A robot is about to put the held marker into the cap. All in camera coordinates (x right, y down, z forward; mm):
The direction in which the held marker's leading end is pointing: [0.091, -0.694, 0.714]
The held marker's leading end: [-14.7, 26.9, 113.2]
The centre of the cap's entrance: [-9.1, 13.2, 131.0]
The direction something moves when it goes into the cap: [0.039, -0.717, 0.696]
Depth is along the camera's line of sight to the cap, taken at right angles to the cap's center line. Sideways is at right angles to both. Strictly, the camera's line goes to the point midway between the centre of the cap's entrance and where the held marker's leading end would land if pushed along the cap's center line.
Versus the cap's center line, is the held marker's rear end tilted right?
No
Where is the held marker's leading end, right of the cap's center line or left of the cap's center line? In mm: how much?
Left, 5.2 mm
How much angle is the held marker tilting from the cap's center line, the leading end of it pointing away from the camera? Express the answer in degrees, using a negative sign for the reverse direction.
+1
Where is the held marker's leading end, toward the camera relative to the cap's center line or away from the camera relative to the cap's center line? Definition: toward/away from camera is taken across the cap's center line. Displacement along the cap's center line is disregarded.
Toward
